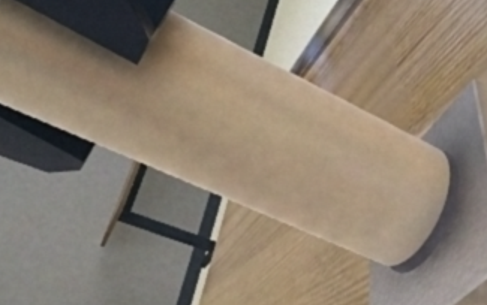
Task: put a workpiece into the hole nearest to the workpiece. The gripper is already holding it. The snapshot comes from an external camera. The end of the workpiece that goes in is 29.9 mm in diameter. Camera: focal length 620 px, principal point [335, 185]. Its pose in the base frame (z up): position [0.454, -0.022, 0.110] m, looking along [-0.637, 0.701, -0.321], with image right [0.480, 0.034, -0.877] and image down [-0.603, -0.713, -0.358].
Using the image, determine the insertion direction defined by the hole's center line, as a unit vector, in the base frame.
[0.00, 0.00, -1.00]
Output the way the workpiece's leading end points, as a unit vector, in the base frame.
[-0.05, -0.01, -1.00]
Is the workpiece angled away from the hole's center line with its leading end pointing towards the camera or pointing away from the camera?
away
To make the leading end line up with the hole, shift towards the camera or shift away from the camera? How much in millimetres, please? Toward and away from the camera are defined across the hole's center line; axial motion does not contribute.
away, 0.3 mm
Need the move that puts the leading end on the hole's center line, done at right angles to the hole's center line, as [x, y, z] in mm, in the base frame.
[-0.4, 0.1, 0.0]
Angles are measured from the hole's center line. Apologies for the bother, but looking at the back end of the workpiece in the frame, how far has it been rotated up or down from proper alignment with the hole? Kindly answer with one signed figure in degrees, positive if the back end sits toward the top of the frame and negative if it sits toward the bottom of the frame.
+3°
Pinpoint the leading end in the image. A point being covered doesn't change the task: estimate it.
[408, 205]
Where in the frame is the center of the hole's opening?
[418, 210]
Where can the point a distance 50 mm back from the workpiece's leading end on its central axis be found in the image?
[212, 112]
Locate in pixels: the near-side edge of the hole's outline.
[449, 223]
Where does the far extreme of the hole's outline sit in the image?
[394, 200]
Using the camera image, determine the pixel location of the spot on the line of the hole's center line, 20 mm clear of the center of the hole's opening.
[344, 180]
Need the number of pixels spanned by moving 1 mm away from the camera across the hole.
1.9
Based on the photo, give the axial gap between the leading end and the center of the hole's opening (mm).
3.1 mm
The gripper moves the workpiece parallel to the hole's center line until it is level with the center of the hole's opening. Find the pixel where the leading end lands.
[419, 210]
